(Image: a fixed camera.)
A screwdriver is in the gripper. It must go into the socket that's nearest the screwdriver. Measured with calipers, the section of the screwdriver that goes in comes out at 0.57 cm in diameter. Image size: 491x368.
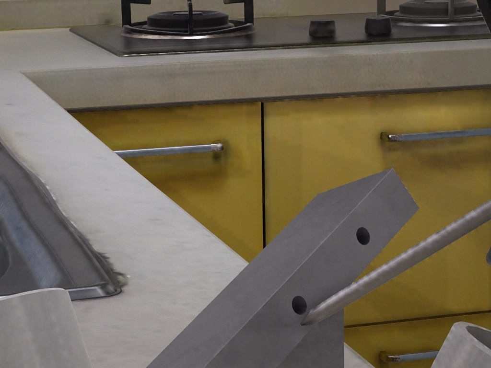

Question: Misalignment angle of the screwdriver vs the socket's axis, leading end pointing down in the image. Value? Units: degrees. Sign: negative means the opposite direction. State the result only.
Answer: 15

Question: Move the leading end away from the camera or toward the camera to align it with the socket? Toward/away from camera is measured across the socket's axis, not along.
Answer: Away

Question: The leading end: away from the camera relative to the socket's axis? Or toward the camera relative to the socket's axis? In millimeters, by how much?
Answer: 3.8 mm toward

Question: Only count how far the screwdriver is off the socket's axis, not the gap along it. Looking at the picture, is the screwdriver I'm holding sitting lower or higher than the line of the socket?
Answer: lower

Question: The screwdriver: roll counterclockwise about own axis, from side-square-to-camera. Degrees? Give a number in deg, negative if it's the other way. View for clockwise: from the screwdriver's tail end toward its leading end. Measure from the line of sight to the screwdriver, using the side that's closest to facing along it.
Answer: 16

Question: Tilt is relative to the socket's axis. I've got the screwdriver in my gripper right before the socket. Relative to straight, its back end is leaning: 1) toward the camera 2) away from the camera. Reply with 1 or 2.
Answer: 2

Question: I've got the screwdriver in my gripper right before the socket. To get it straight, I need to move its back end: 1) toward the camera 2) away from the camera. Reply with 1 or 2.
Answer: 1

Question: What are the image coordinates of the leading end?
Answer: (301, 324)

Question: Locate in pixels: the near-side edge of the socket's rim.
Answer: (292, 307)

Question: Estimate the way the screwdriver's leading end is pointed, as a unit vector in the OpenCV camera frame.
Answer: [-0.72, 0.50, 0.48]

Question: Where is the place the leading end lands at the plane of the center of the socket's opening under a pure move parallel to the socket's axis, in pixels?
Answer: (296, 325)
